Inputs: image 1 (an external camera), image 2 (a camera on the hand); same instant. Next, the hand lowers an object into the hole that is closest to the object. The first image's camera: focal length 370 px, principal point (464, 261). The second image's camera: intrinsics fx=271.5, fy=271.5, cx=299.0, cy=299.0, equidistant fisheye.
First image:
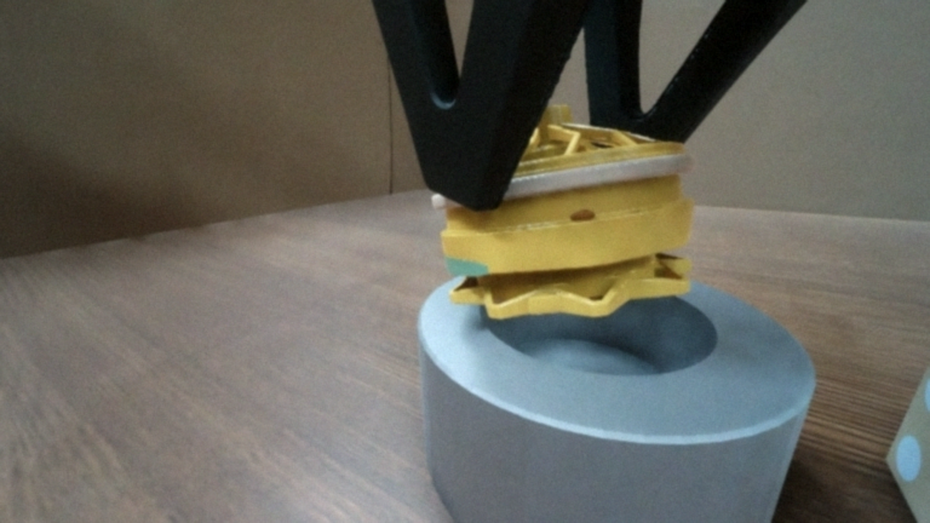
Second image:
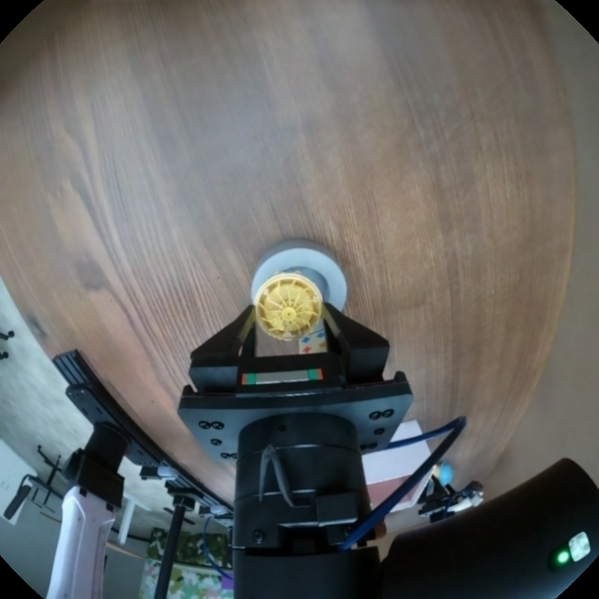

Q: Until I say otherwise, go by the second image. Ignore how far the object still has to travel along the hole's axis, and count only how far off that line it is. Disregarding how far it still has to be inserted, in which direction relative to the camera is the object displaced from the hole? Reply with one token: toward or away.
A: toward
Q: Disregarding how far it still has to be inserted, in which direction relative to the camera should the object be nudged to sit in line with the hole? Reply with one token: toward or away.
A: away
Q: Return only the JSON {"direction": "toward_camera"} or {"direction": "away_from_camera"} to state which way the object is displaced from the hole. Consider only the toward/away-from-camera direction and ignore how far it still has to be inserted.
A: {"direction": "toward_camera"}
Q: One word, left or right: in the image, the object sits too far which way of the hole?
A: left
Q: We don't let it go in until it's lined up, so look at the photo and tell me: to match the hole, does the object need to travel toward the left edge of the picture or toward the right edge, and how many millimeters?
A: Toward the right edge, 9 mm
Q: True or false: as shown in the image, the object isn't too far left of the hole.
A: False
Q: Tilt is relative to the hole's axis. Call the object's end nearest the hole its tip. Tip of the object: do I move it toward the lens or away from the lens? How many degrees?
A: Toward the lens, 12.2°
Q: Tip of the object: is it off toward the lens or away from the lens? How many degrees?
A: Away from the lens, 12.2°
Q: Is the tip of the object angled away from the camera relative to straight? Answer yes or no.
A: yes
